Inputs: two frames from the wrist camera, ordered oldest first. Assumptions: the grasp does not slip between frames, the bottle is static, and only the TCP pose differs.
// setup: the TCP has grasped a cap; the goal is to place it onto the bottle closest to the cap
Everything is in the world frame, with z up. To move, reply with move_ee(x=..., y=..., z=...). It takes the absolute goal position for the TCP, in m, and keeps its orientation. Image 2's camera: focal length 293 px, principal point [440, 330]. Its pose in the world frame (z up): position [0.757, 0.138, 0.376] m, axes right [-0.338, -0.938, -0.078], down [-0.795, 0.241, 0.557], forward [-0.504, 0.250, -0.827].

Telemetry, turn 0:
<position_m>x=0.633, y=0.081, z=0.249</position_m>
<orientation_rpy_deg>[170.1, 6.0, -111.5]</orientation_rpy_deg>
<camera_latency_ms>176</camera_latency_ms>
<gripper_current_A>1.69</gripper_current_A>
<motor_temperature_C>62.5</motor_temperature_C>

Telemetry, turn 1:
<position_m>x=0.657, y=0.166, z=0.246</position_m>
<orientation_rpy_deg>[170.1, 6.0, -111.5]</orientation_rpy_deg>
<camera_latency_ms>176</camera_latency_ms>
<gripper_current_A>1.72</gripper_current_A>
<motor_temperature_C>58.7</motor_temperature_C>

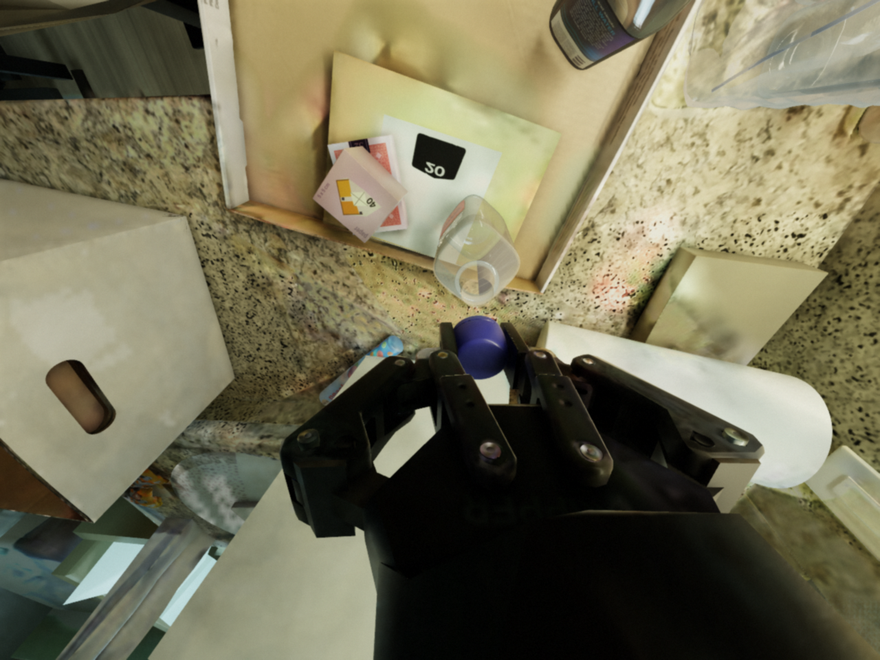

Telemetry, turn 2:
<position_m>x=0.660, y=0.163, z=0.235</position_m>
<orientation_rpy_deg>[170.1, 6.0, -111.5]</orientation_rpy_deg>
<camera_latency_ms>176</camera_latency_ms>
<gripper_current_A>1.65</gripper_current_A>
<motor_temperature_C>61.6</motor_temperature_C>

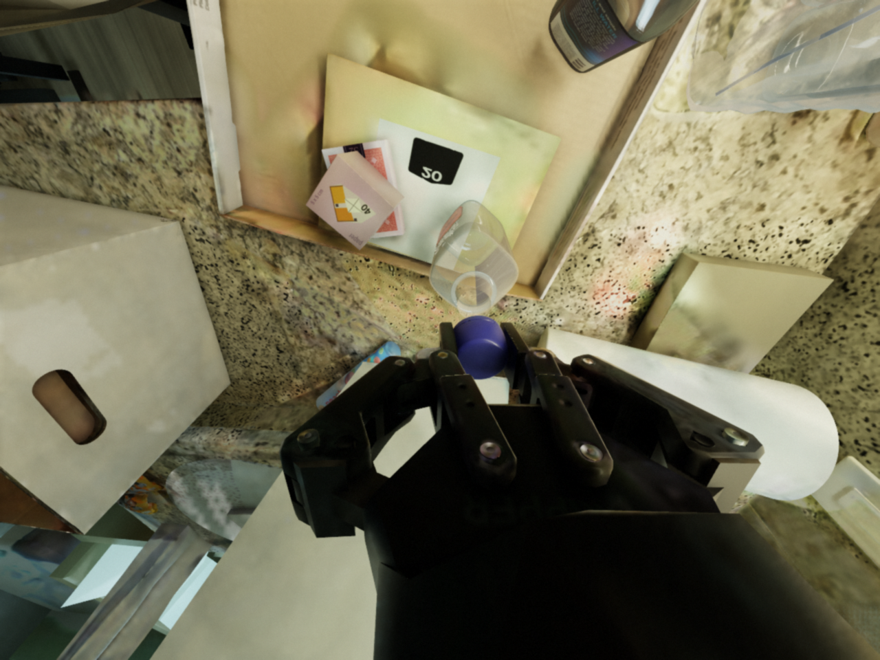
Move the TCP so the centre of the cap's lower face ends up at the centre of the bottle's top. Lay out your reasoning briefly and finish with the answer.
Now at x=0.660, y=0.163, z=0.235
Move by x=0.000, y=0.000, z=-0.036
x: 0.660 + 0.000 = 0.660
y: 0.163 + 0.000 = 0.163
z: 0.235 - 0.036 = 0.199
=> move_ee(x=0.660, y=0.163, z=0.199)
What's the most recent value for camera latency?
176 ms
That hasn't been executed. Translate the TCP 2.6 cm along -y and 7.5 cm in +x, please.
move_ee(x=0.735, y=0.137, z=0.235)
